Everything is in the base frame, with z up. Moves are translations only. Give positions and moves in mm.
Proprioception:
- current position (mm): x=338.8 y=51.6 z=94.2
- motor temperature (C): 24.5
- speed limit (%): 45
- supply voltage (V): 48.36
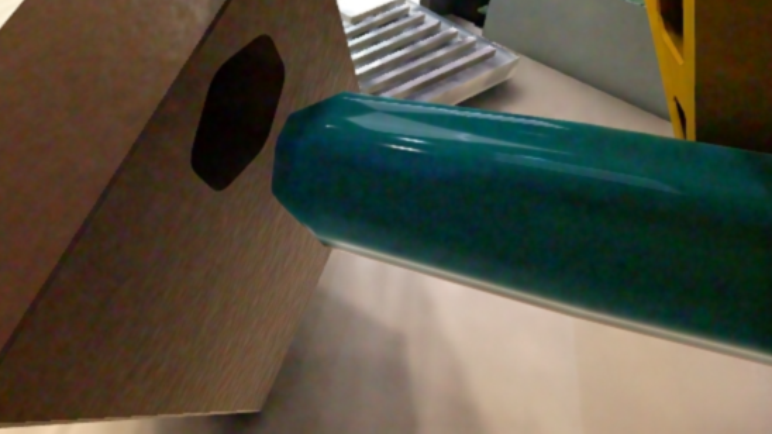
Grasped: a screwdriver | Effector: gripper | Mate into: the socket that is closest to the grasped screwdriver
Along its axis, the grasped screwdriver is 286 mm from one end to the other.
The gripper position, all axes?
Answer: x=338.8 y=51.6 z=94.2
